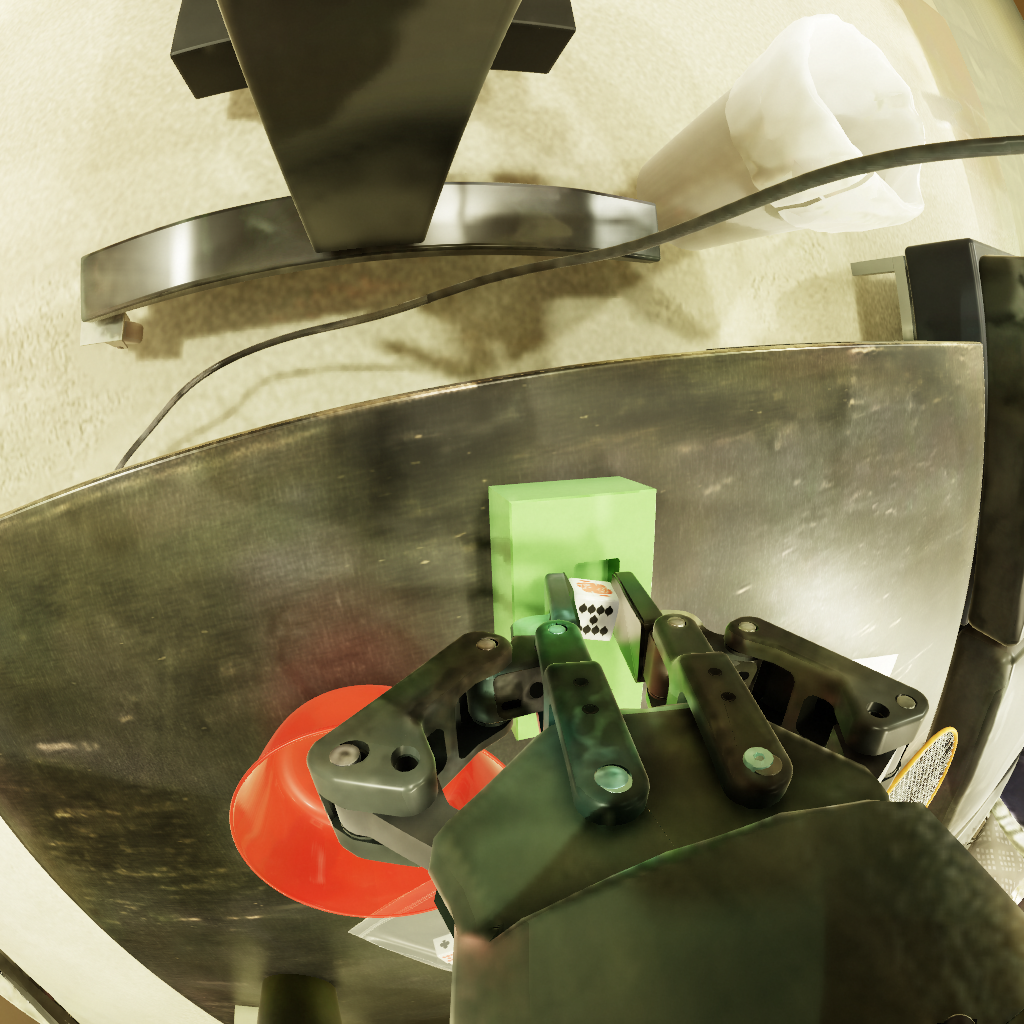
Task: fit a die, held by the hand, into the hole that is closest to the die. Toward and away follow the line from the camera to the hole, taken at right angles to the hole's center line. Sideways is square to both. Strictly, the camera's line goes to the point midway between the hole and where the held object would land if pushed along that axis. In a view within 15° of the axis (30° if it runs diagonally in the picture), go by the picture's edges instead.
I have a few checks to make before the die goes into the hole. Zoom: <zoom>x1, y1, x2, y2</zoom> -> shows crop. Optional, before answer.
<zoom>500, 540, 630, 670</zoom>
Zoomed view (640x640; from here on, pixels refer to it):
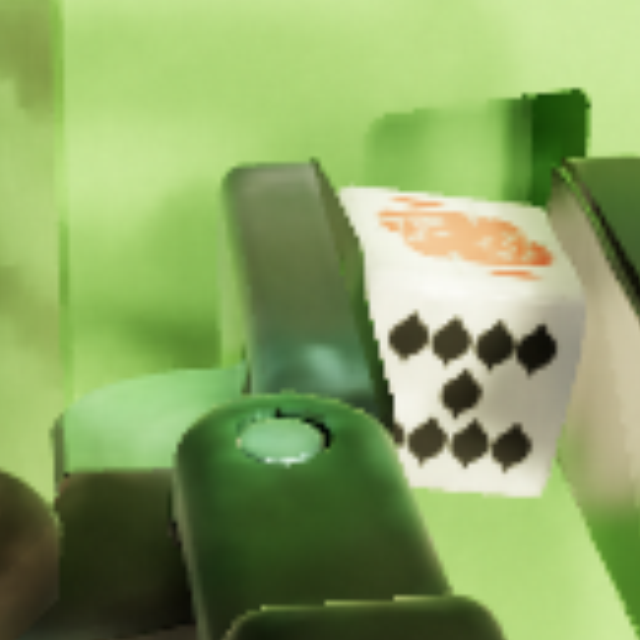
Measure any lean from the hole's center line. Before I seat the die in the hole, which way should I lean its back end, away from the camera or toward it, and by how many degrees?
Away from the camera, by 9 degrees.
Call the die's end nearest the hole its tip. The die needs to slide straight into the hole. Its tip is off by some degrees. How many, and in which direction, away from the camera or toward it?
9 degrees, away from the camera.
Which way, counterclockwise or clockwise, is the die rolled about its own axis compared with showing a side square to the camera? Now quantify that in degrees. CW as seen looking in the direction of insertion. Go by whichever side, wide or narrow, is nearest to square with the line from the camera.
clockwise, 29 degrees
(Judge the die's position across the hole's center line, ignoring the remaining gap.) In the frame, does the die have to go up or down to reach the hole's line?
It has to go up in the frame.
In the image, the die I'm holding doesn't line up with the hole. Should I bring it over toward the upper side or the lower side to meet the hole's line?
upper
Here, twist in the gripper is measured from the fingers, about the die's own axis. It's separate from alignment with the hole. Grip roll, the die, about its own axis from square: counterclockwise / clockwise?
clockwise
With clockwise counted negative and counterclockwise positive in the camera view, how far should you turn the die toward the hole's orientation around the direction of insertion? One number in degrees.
+10°
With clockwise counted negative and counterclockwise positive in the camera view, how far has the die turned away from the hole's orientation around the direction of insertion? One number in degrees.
-10°
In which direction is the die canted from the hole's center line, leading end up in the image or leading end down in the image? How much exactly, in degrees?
up, 12 degrees
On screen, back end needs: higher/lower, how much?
Higher, 12°
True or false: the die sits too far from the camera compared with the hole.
False
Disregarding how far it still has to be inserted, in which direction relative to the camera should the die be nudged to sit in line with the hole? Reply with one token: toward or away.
away
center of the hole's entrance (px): [476, 217]
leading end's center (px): [420, 290]
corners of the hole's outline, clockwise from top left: [363, 117], [590, 86], [581, 310], [360, 348]
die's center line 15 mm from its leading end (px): [456, 387]
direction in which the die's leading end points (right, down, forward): [-0.03, -0.27, 0.96]
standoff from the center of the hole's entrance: 5.4 mm
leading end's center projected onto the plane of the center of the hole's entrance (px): [391, 263]
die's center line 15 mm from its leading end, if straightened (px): [509, 372]
